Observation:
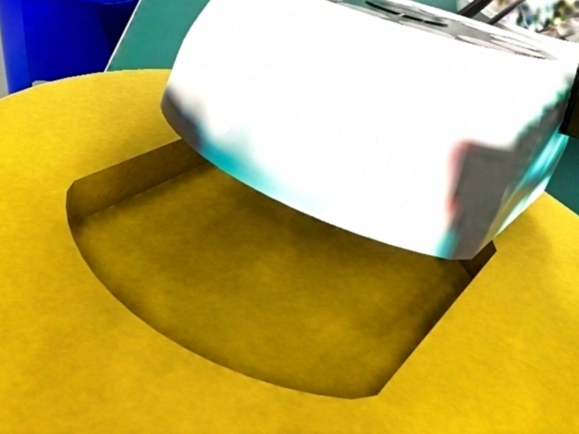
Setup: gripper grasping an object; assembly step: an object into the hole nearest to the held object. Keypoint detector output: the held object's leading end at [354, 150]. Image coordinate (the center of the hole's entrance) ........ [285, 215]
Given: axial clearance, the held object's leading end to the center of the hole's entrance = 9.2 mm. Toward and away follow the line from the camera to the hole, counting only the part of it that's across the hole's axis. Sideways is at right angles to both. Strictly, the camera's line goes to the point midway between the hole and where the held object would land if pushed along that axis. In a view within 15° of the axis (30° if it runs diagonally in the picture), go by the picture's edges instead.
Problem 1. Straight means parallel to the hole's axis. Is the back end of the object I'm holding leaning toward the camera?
No.
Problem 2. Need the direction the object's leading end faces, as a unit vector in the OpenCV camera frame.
[-0.24, 0.91, 0.33]
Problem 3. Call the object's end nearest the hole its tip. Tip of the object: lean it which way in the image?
Right
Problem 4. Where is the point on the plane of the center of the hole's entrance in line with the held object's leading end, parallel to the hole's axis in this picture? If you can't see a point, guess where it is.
[341, 188]
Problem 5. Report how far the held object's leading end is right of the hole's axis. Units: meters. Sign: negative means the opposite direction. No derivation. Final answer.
0.0087
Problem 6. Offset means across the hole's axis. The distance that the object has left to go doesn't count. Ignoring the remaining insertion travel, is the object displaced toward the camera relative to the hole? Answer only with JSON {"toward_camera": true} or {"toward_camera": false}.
{"toward_camera": false}
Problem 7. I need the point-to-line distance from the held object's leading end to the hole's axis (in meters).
0.0192 m
